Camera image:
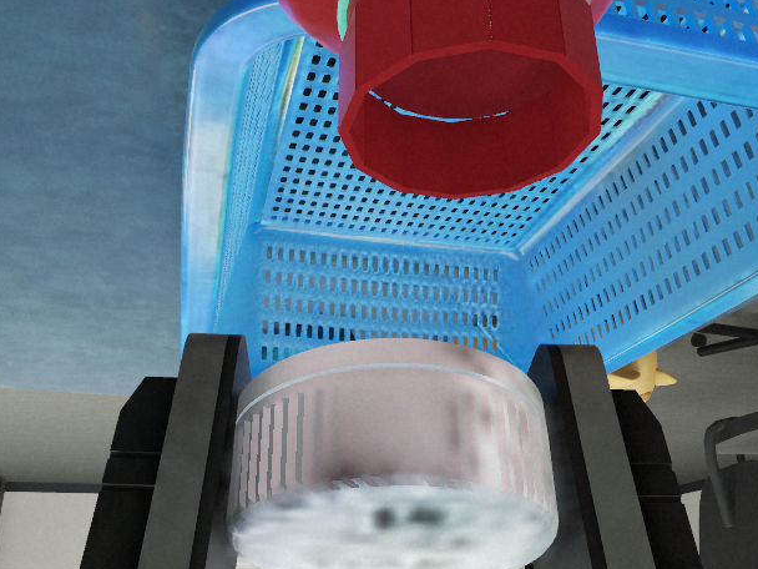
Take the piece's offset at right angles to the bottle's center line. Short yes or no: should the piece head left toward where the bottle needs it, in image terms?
No
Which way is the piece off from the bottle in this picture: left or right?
left
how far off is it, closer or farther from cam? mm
farther, 13 mm
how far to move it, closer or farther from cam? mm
closer, 13 mm
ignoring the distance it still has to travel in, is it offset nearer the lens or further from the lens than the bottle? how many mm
further from the lens, 13 mm
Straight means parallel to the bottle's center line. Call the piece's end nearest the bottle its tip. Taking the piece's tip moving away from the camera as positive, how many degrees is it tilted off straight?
14.2°
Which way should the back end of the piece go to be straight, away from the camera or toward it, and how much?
Away from the camera, 14.2 degrees.
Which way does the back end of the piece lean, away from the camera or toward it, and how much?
Toward the camera, 14.2 degrees.
